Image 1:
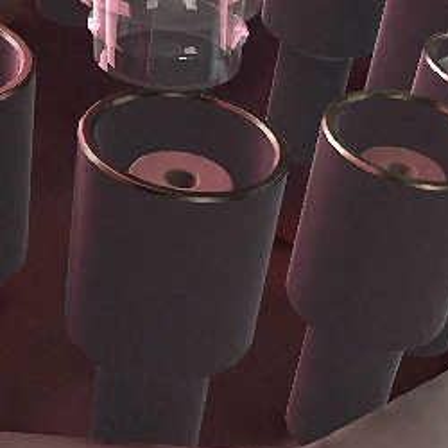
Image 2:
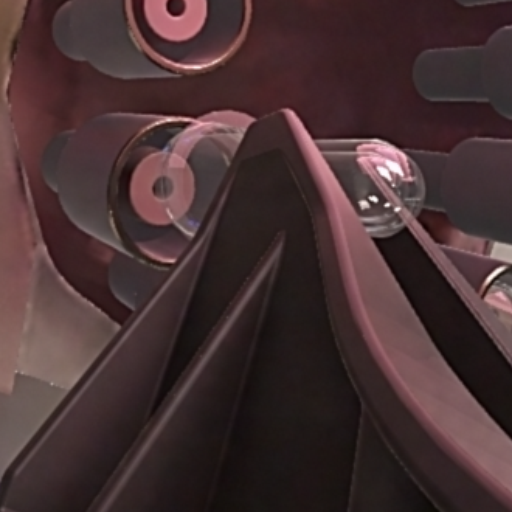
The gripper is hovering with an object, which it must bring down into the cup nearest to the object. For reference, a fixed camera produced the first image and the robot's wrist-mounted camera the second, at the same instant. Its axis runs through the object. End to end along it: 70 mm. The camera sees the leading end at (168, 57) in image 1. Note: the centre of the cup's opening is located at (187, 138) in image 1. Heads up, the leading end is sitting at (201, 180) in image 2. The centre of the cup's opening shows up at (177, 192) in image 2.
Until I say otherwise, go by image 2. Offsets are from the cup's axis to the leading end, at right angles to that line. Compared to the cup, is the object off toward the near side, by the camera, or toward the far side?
Toward the near side, 3.1 mm.
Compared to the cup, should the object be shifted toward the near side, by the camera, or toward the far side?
Toward the far side, 3.1 mm.
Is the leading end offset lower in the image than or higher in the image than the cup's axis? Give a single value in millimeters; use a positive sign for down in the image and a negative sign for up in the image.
-4.4
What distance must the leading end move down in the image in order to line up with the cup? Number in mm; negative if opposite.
4.4
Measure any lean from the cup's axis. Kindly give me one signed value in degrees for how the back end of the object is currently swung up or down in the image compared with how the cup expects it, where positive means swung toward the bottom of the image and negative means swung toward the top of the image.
-5°
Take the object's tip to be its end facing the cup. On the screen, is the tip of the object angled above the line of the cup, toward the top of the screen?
No
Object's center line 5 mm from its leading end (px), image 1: (169, 31)
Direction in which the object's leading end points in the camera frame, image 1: [-0.18, 0.79, 0.58]
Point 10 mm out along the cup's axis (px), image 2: (195, 197)
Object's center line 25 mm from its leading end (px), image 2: (257, 182)
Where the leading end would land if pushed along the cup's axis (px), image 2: (171, 173)
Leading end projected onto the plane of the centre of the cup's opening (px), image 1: (158, 136)
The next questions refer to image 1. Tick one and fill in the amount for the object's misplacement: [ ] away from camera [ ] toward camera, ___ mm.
Toward camera, 0.9 mm
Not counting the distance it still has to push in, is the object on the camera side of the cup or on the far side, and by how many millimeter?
On the camera side, 0.9 mm.
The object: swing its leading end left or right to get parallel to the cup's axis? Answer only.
Left
